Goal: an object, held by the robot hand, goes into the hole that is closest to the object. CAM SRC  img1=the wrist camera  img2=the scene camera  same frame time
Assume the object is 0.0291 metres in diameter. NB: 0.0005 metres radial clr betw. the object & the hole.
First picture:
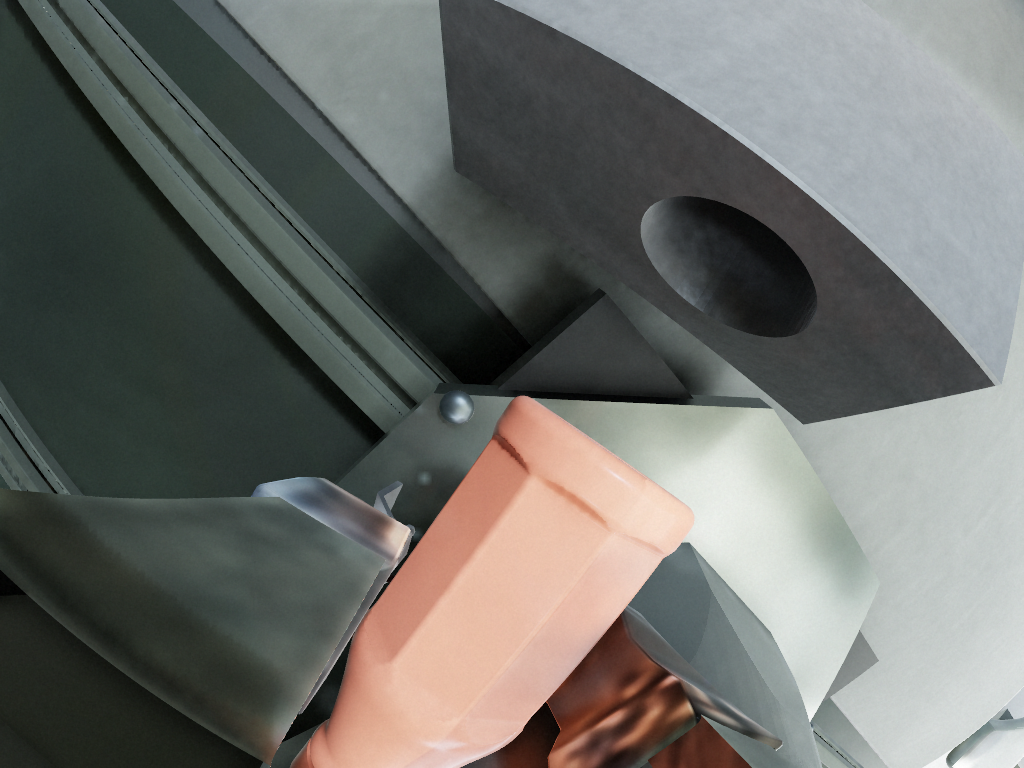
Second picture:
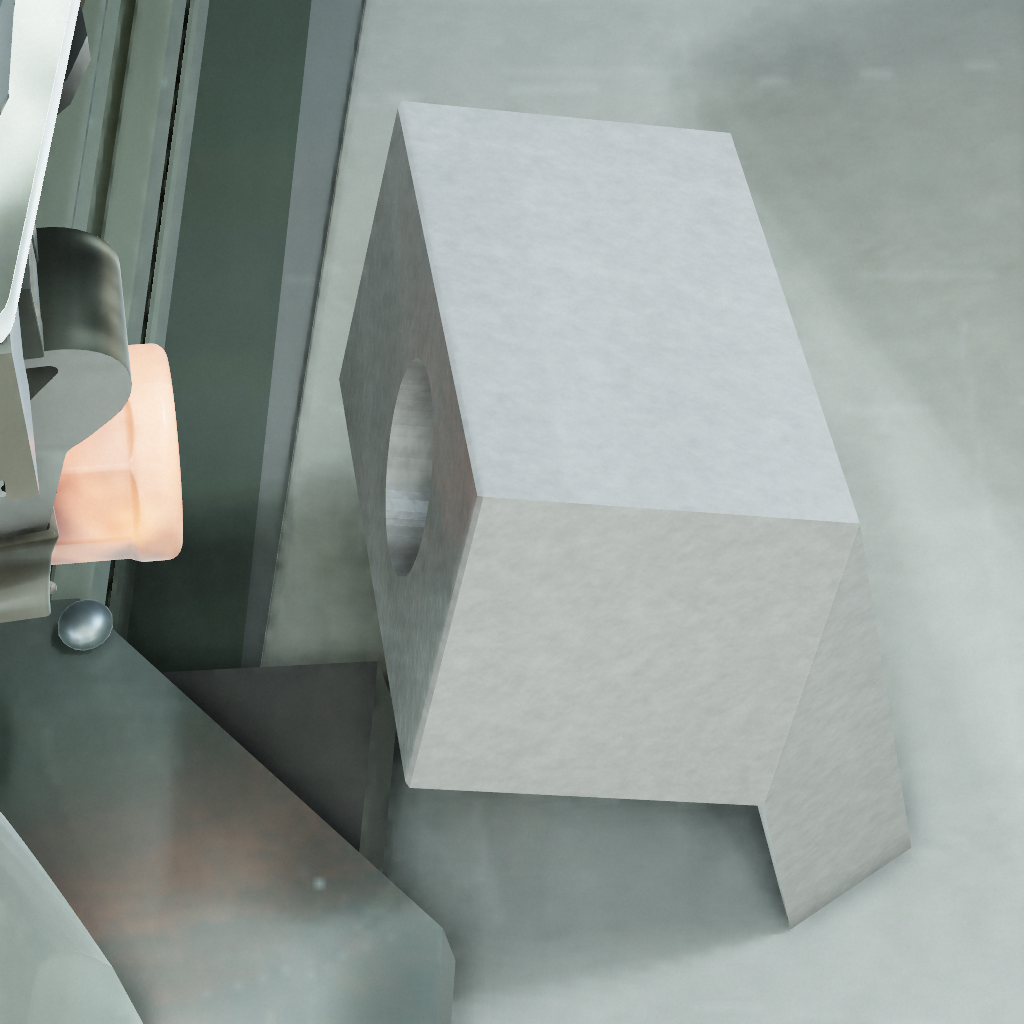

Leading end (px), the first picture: (610, 452)
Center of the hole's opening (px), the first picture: (725, 272)
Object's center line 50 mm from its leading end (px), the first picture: (410, 713)
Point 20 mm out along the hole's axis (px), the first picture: (659, 378)
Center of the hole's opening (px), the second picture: (408, 468)
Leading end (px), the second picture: (173, 450)
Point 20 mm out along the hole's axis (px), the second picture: (263, 457)
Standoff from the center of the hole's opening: 3.22 cm
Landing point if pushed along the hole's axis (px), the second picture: (408, 467)
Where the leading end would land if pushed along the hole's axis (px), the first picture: (725, 272)
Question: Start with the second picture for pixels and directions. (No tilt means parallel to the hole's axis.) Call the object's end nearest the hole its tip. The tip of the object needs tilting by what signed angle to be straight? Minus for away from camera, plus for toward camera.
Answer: -5°
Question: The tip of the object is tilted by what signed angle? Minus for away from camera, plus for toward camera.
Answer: +5°
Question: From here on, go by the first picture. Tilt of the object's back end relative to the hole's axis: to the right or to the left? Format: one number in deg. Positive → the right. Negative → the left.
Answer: 0
